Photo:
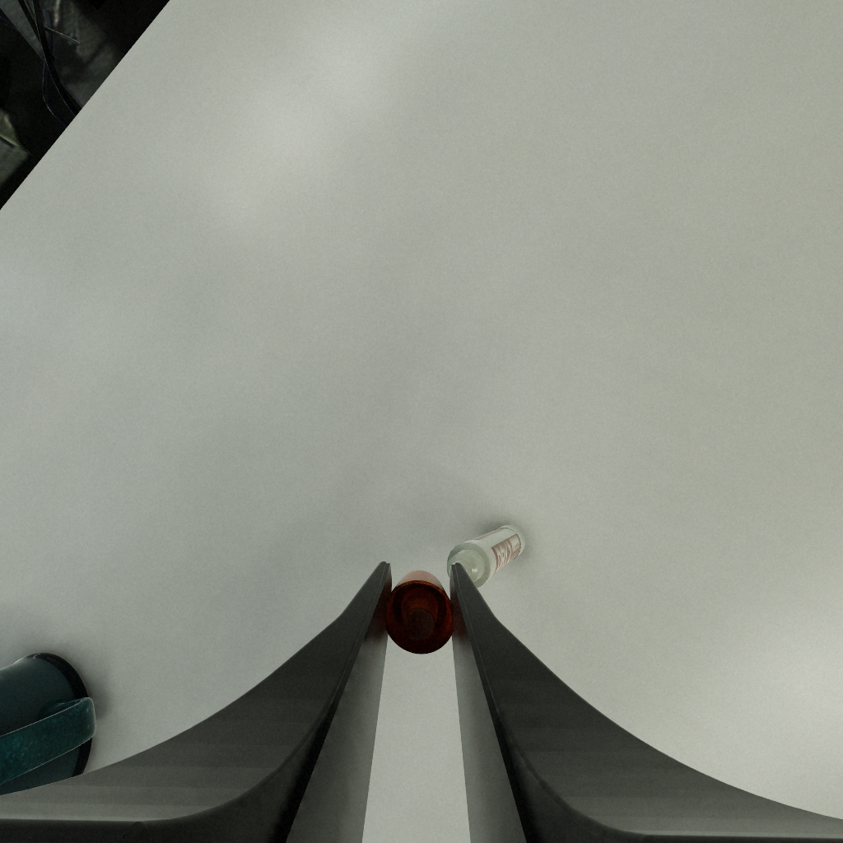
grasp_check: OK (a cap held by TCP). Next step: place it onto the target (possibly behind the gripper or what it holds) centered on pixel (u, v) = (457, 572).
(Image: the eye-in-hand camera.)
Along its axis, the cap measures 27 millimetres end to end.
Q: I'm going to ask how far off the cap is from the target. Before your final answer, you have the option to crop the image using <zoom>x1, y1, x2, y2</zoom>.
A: <zoom>340, 540, 480, 680</zoom>
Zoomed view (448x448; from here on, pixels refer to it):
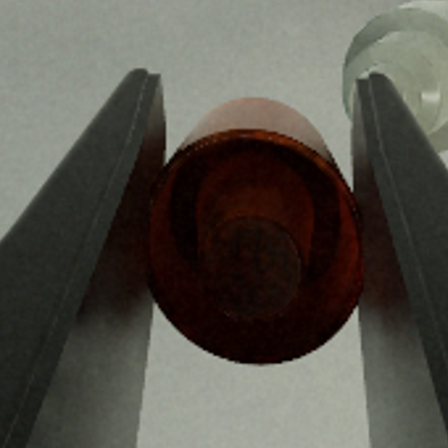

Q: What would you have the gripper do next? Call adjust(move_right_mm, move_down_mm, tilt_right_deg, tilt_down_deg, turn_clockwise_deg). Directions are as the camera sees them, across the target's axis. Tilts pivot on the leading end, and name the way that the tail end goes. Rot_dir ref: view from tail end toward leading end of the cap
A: adjust(5.7, -3.0, -14, -4, 0)
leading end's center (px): (257, 174)
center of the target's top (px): (376, 104)
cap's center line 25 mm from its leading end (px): (234, 268)
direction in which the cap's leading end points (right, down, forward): [0.07, 0.07, 1.00]
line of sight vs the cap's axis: 17°
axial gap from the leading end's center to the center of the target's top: 24 mm
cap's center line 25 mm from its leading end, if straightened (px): (159, 239)
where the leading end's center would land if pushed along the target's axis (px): (325, 129)
